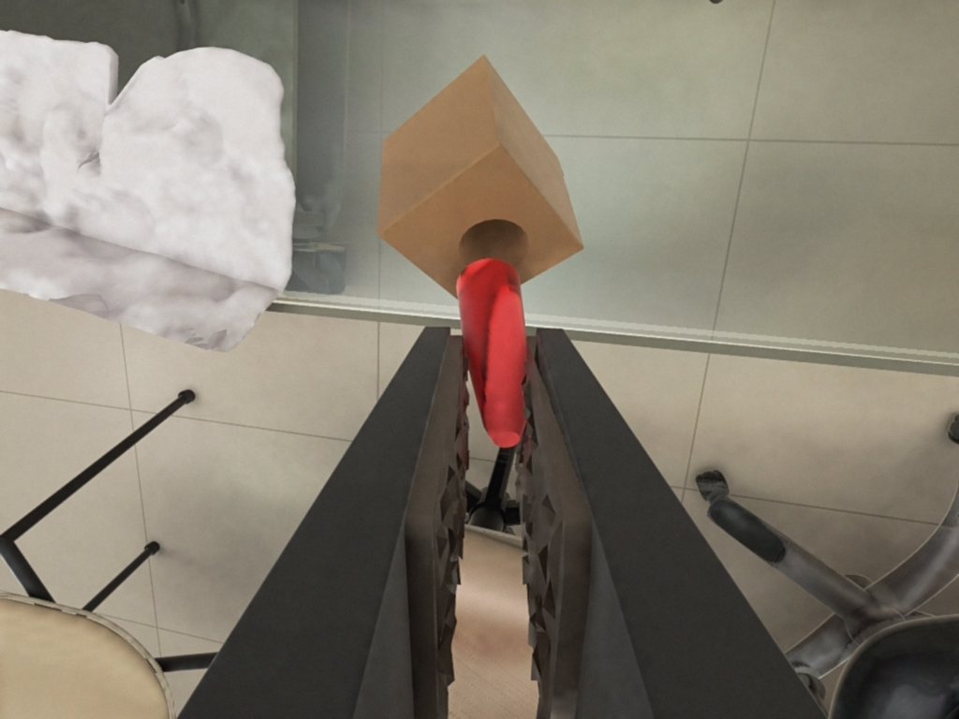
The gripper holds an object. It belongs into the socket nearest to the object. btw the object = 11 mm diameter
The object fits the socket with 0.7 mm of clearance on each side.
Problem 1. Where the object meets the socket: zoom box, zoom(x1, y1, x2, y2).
zoom(250, 150, 640, 540)
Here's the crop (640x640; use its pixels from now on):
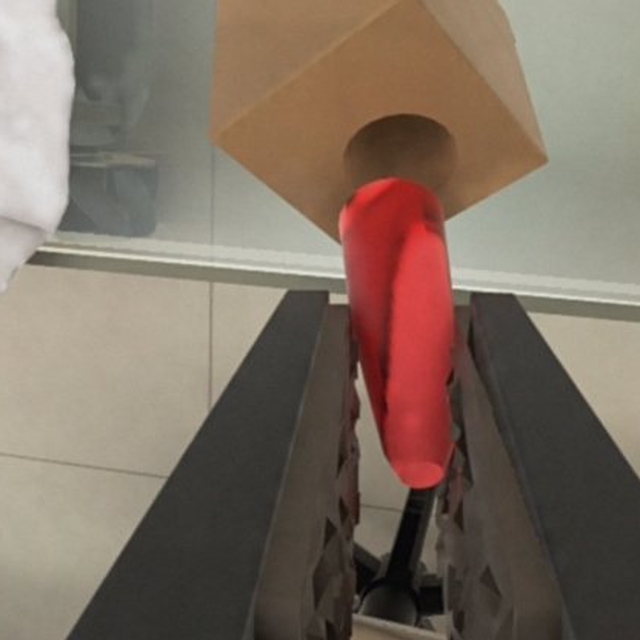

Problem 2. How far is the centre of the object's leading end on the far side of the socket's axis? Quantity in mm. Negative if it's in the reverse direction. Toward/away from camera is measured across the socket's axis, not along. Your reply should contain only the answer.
3.0

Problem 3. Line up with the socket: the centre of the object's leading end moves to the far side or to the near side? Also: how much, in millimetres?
3.0 mm to the near side

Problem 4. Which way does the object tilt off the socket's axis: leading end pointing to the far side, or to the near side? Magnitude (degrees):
8° to the far side

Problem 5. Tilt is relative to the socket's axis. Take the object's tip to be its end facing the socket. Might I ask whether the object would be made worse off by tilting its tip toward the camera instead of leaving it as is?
No

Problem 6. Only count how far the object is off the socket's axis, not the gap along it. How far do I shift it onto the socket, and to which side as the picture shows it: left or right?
1.7 mm to the right

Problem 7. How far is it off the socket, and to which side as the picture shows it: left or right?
1.7 mm to the left
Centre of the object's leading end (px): x=391, y=222
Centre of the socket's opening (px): x=400, y=161
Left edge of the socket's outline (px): x=342, y=169
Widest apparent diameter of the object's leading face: 105 px
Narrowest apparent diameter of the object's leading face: 84 px
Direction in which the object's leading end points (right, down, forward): [-0.06, -0.72, 0.70]
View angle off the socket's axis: 41°
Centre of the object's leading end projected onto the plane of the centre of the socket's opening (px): x=387, y=184
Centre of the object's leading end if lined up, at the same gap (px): x=405, y=199
